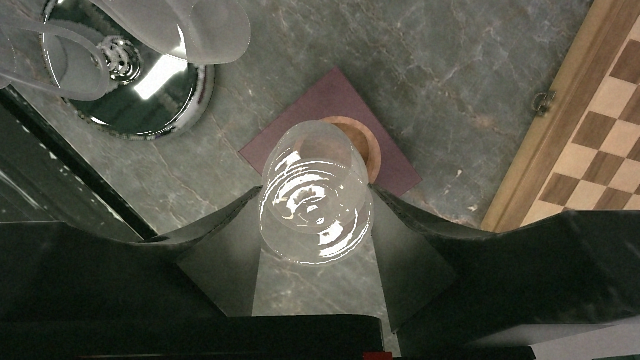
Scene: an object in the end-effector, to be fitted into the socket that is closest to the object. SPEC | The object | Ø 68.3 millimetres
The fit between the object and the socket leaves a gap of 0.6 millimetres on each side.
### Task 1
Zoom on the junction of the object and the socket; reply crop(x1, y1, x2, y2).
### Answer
crop(220, 70, 430, 280)
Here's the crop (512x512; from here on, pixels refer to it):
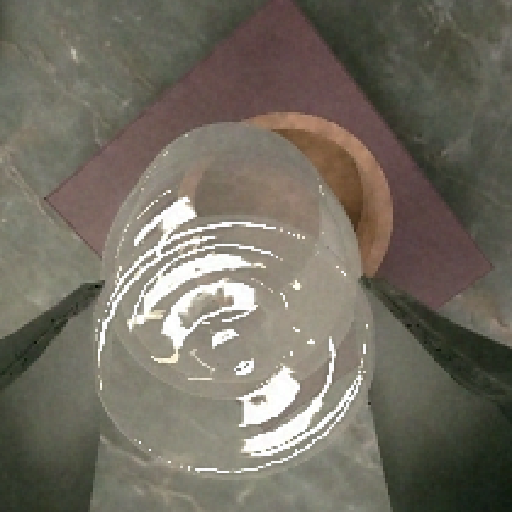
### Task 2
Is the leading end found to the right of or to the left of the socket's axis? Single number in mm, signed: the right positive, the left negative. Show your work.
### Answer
Leading end at [231, 219], socket at [283, 223]
Gap along the axis ≈ 10.7 mm
Pushed straight in, it lands at [231, 212]
Its miss has a component of 50.5 px to the left
Scale that way ≈ 2.71 px/mm
Offset = 50.5 / 2.71 = 18.6 mm
So: -18.6
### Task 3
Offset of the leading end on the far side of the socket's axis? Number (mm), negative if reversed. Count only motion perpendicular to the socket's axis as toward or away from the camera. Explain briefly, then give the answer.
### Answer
Leading end at [231, 219], socket at [283, 223]
Gap along the axis ≈ 10.7 mm
Pushed straight in, it lands at [231, 212]
Its miss has a component of 16.1 px nearer to the camera
Scale that way ≈ 2.62 px/mm
Offset = 16.1 / 2.62 = 6.1 mm
So: -6.1
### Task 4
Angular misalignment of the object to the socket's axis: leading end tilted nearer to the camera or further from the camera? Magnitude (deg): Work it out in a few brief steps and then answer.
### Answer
Leading end at [231, 219]
50 mm back along its center line: [232, 262]
If it were straight, that would be at [229, 266]
The difference has a component of 4.1 px nearer to the camera
At about 3.34 px/mm, that's 4.1 / 3.34 = 1.2 mm
Its back end leans asin(1.2 / 50) = 1° that way, so its leading end points further from the camera
So: 1° further
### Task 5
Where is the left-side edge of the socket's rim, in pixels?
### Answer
[190, 232]
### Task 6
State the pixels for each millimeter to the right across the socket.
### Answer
2.7
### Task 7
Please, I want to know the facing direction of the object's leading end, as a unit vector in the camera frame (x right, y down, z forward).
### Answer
[-0.02, -0.31, 0.95]
